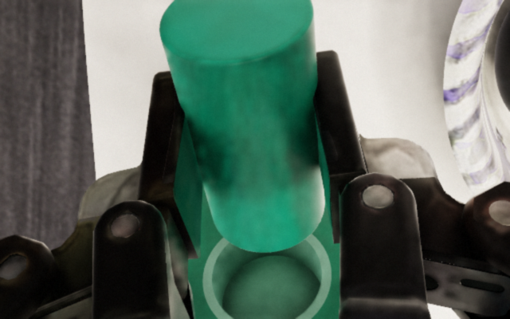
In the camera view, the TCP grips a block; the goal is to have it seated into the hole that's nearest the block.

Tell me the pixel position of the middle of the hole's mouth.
[266, 274]
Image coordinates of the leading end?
[268, 206]
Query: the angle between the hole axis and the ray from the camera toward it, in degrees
28.6°
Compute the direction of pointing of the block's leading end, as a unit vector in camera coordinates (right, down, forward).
[0.12, 0.67, 0.73]
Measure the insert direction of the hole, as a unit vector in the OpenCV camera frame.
[0.13, 0.62, 0.77]
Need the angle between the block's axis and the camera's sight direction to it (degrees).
38.5°
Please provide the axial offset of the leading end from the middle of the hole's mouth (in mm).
29.3 mm
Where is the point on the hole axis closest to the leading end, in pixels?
[253, 219]
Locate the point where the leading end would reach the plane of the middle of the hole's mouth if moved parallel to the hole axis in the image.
[279, 262]
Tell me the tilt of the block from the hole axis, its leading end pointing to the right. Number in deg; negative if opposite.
-1.1
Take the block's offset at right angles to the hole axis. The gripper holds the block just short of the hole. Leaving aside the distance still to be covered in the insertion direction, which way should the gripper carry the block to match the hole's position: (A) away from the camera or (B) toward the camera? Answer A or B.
B
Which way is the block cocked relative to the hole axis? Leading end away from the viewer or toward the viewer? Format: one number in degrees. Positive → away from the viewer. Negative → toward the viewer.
-3.6
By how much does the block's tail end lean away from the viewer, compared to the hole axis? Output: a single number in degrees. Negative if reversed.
+3.6
